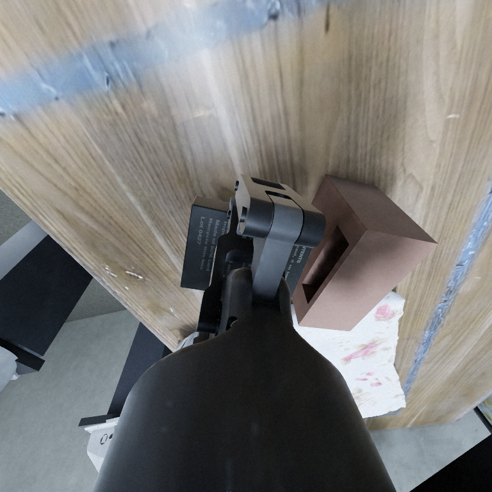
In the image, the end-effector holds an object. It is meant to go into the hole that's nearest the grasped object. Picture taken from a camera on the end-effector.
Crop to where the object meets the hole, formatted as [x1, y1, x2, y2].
[130, 100, 420, 390]
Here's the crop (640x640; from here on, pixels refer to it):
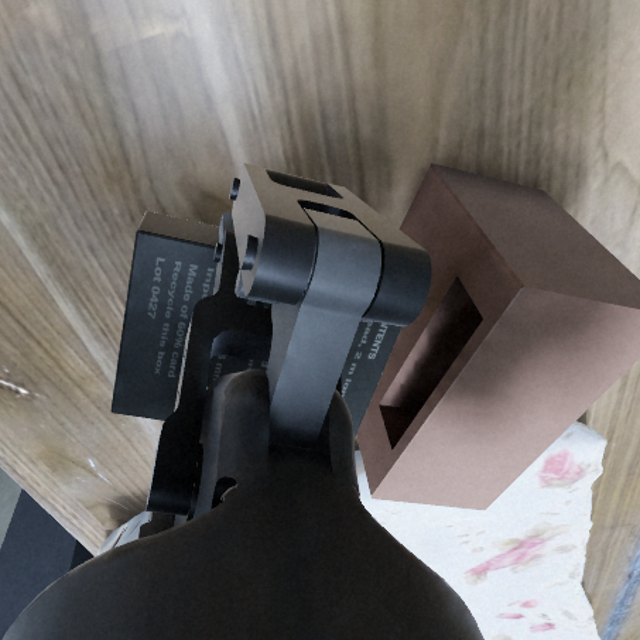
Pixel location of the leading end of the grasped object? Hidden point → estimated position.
[373, 360]
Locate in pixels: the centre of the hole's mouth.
[422, 368]
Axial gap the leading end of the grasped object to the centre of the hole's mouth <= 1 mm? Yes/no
no
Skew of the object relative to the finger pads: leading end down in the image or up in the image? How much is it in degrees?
0°
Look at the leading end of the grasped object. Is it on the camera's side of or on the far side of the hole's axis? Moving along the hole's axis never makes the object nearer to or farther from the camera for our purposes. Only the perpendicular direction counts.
far side
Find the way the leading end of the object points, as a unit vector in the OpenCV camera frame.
[0.97, 0.18, 0.16]
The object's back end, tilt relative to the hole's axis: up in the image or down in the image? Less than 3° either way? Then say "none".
none
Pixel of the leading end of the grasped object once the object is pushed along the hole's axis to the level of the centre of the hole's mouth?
[420, 367]
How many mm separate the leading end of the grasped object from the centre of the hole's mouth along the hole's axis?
19 mm
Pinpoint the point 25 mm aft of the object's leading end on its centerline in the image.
[310, 348]
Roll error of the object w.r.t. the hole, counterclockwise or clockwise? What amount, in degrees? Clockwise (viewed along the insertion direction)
12° counterclockwise
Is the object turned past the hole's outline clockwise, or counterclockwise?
counterclockwise
